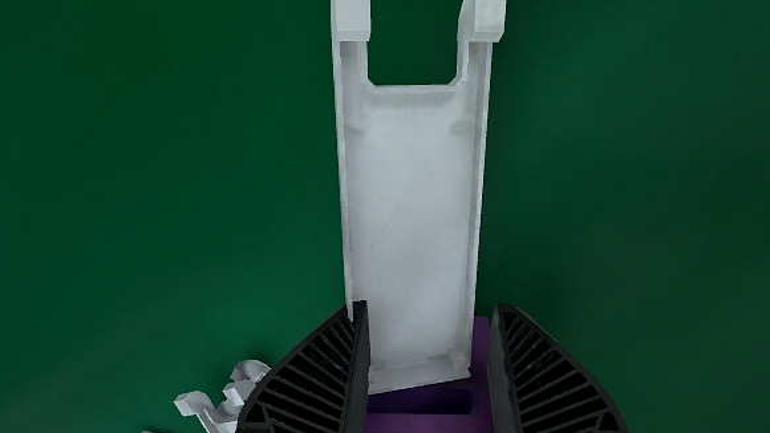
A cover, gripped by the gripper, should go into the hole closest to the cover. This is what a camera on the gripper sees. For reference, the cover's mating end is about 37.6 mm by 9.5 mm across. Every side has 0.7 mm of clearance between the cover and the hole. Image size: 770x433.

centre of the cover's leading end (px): (412, 376)
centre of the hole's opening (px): (408, 400)
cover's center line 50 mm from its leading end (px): (413, 226)
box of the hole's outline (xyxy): [344, 387, 473, 414]
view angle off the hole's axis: 48°
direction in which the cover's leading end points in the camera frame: [-0.01, 0.92, 0.40]
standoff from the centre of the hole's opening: 4 mm
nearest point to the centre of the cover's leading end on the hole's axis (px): (408, 390)
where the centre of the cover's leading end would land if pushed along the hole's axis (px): (411, 386)
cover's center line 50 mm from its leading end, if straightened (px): (414, 226)
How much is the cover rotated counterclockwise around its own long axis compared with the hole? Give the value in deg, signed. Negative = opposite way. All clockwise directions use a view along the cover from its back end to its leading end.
+15
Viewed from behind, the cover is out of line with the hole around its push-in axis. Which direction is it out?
Counterclockwise
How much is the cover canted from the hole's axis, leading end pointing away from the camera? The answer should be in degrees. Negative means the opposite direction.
0
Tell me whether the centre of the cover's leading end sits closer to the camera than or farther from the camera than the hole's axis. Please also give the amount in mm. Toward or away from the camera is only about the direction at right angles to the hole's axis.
farther, 6 mm
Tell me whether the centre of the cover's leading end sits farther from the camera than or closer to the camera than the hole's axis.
farther
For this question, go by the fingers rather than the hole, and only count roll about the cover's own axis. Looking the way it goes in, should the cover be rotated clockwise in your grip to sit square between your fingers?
Yes
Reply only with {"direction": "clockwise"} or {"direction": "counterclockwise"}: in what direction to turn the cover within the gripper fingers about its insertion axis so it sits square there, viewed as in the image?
{"direction": "clockwise"}
